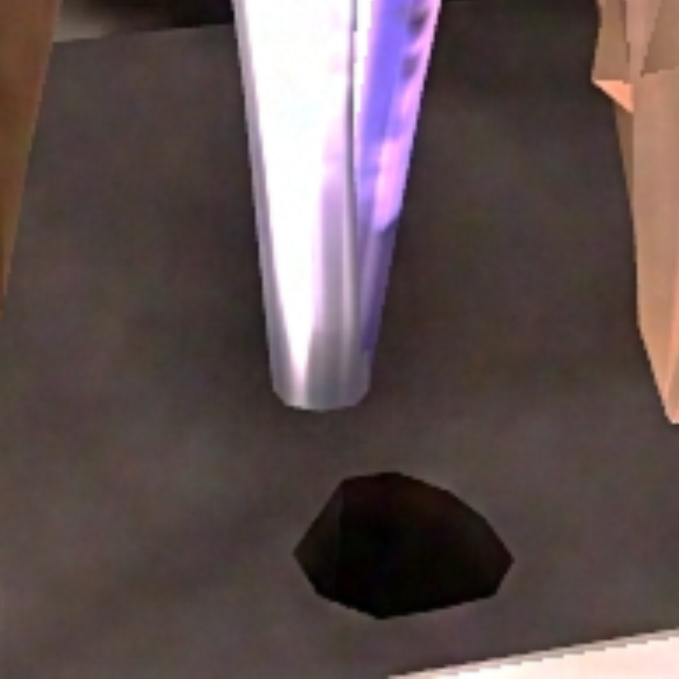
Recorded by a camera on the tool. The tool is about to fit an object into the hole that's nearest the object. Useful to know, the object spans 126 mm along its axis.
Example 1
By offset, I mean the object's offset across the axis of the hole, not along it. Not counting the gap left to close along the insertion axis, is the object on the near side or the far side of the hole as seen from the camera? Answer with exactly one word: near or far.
far
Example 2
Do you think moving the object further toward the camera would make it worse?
No
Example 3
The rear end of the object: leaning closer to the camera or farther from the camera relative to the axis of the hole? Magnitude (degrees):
1.2° closer
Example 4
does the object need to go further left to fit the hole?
no
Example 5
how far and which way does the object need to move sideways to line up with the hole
6 mm right
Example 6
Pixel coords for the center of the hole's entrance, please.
[400, 540]
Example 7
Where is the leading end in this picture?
[320, 388]
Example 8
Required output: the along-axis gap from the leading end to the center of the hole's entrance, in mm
7
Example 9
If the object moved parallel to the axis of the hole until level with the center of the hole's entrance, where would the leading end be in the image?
[317, 450]
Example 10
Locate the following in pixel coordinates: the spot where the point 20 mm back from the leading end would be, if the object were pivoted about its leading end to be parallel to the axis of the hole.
[331, 177]
